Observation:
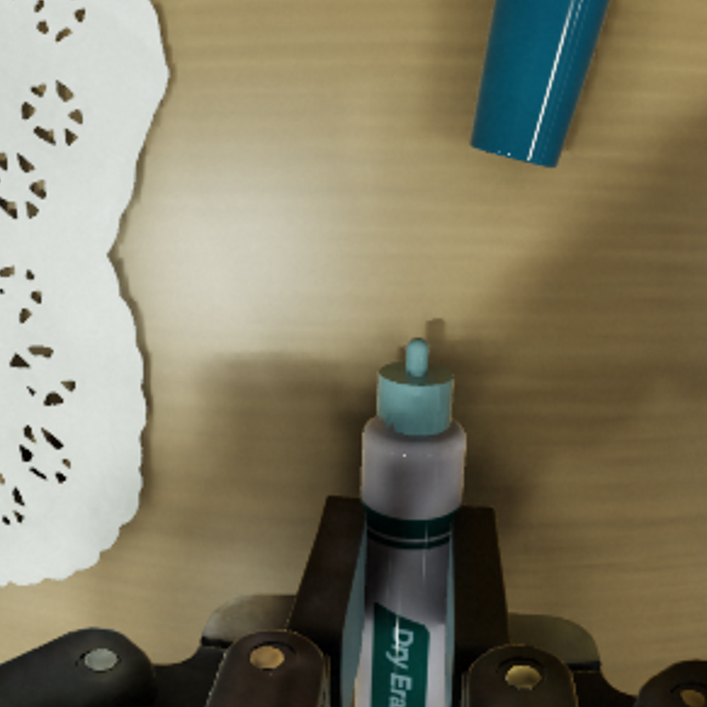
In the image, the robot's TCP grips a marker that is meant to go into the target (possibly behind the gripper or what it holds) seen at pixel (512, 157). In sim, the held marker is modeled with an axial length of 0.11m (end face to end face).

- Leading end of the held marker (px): (418, 337)
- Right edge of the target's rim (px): (551, 167)
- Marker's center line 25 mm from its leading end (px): (411, 482)
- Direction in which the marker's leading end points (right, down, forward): [0.06, -0.99, -0.10]
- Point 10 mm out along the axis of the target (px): (495, 224)
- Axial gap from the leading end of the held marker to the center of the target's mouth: 30.0 mm
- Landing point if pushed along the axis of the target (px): (466, 146)
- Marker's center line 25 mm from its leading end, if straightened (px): (382, 477)
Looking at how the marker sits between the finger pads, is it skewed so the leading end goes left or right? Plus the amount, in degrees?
0 deg
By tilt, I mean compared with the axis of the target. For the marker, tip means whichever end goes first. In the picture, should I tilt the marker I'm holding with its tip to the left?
No
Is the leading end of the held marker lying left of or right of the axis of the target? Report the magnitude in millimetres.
6.9 mm left
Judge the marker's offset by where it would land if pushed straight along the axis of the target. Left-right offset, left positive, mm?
6.9 mm
